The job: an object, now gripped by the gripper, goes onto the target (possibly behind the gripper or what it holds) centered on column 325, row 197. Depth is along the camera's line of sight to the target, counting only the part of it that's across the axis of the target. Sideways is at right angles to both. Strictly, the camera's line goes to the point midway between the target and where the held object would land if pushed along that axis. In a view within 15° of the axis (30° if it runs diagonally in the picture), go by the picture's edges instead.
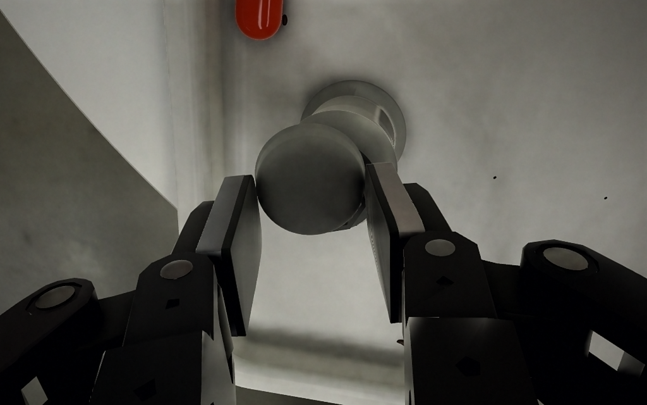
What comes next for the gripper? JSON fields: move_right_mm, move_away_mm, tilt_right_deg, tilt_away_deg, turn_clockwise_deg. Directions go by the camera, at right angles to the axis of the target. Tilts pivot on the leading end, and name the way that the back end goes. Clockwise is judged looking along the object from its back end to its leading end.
{"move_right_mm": 6.4, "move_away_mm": 6.6, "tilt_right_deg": -12, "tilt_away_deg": 1, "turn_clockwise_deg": 0}
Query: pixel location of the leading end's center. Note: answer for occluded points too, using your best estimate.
[310, 176]
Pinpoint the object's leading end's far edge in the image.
[289, 220]
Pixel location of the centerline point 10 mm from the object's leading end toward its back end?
[310, 193]
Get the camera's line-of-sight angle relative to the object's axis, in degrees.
24.8 degrees
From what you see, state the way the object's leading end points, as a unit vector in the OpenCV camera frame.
[-0.03, -0.47, 0.88]
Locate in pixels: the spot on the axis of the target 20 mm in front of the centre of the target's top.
[312, 229]
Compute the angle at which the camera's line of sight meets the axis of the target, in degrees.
25.3 degrees
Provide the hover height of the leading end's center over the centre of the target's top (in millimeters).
6 mm
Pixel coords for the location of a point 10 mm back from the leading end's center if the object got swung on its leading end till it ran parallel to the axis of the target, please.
[302, 190]
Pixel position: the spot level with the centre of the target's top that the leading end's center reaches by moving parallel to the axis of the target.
[314, 168]
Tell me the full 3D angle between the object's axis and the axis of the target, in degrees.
12.2 degrees
